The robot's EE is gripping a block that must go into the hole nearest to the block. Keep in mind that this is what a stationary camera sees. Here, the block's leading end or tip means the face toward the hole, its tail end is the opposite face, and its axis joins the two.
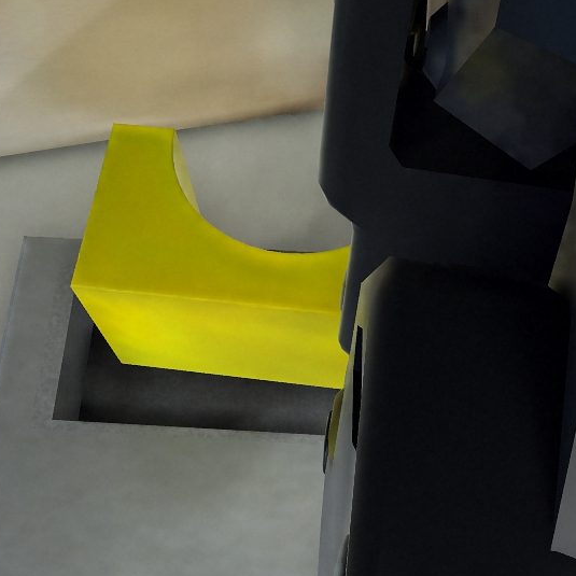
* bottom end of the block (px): [301, 310]
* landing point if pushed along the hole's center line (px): [299, 327]
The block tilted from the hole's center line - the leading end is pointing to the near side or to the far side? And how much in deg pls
0 deg
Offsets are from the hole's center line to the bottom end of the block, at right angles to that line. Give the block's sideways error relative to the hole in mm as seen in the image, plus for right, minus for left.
+13 mm
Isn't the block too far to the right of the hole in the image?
Yes
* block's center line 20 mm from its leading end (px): [295, 258]
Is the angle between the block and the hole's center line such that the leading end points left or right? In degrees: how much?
5 deg right
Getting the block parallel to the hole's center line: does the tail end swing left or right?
right
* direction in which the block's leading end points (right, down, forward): [0.07, 0.44, 0.90]
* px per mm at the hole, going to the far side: 5.0
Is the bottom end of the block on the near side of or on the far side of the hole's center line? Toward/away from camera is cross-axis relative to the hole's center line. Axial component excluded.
far side
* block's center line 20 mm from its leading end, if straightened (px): [307, 258]
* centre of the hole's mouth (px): [230, 352]
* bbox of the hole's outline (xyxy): [51, 272, 397, 439]
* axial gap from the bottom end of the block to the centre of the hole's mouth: 8 mm
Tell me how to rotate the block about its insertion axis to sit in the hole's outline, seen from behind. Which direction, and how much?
Counterclockwise, 6 degrees
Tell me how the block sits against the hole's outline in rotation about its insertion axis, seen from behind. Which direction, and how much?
Clockwise, 6 degrees
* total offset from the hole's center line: 14 mm
